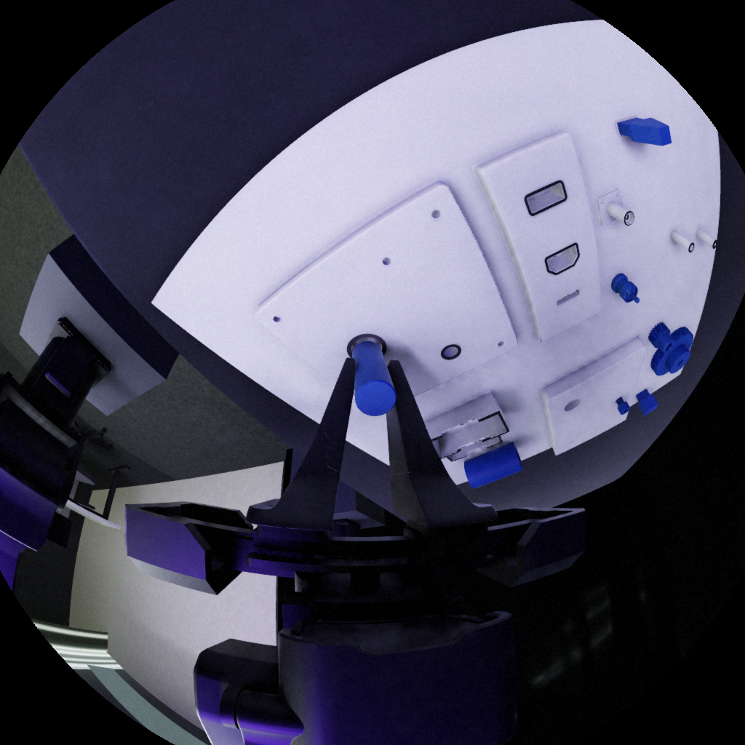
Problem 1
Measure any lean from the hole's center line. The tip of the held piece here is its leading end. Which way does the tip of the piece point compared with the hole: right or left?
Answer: Left
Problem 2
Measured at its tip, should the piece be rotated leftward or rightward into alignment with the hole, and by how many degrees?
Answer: Rightward, 3°
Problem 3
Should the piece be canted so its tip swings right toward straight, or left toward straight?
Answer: Right
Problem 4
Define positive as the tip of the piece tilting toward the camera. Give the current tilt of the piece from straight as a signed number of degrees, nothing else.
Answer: -23
